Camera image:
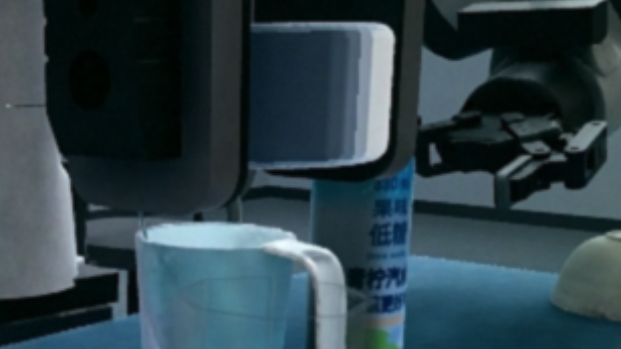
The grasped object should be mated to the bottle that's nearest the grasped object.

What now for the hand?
Move the grasped object 2 mm to the right and 5 mm nearer to the camera. Then push it straight on.

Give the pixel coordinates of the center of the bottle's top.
(271, 295)

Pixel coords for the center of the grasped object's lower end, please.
(259, 156)

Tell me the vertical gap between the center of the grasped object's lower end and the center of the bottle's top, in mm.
17

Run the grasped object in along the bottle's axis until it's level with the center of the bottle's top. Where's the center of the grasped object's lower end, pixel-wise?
(254, 287)

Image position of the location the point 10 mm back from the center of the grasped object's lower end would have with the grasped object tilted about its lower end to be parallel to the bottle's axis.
(262, 75)

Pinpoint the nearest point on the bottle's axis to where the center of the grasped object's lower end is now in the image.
(276, 160)
